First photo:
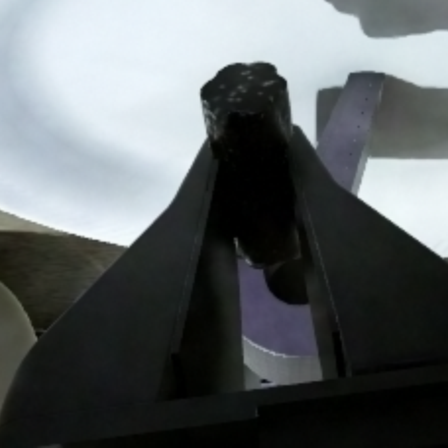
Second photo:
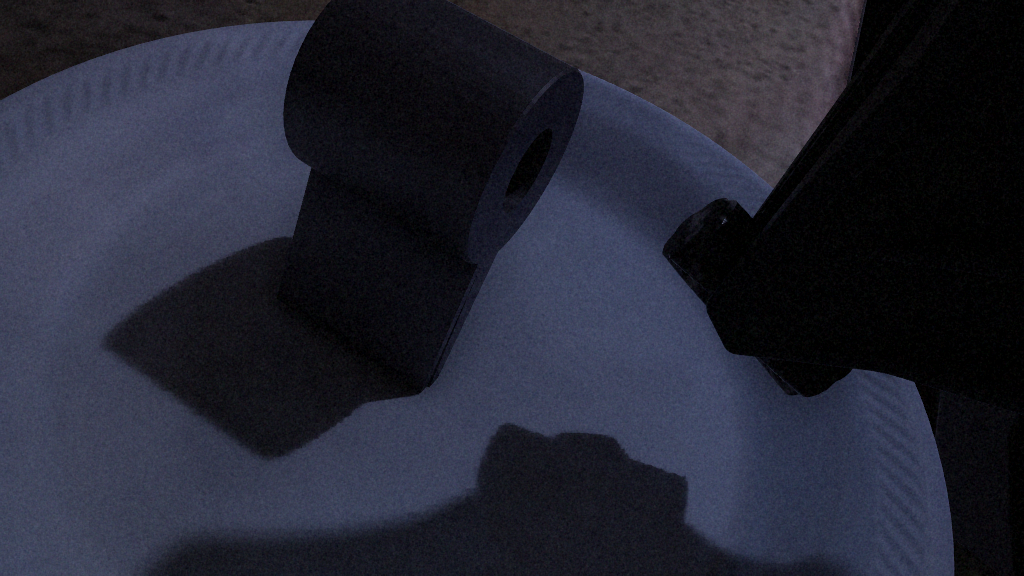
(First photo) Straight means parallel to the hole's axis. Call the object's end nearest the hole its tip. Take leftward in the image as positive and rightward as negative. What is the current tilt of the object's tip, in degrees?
-4°
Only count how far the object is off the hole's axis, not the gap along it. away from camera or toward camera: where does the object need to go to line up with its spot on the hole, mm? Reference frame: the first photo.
away from camera, 3.0 mm
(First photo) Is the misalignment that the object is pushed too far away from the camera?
No
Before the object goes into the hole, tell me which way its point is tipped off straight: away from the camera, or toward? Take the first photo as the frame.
Toward
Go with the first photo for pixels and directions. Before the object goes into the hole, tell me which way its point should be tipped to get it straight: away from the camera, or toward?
Away
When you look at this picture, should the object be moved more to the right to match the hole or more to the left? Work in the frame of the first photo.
right
